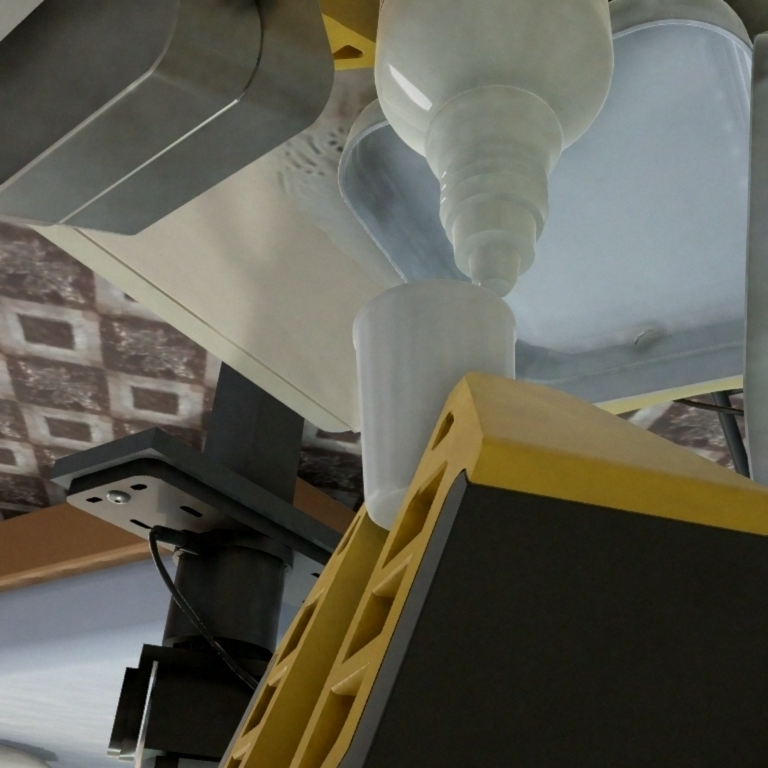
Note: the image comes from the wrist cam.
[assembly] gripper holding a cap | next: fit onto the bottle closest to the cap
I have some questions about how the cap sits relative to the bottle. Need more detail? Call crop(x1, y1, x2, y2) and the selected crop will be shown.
crop(320, 200, 620, 500)
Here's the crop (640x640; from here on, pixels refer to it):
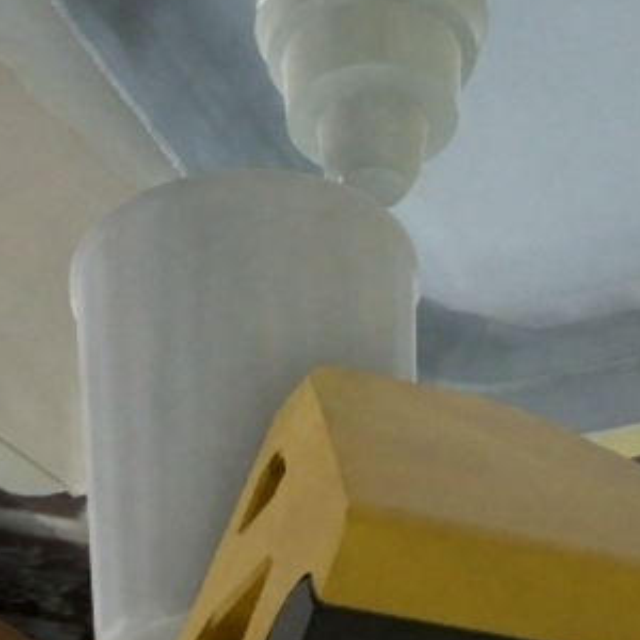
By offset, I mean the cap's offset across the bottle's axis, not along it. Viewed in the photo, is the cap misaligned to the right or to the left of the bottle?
Left
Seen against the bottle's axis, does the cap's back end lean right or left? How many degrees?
Right, 4 deg
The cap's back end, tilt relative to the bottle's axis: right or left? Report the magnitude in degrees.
Right, 4 deg
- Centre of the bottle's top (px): [372, 189]
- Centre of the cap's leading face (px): [244, 274]
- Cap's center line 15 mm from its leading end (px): [250, 458]
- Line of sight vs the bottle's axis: 52 deg
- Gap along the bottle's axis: 8.1 mm
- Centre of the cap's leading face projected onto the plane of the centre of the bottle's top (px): [248, 184]
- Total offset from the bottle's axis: 9.0 mm
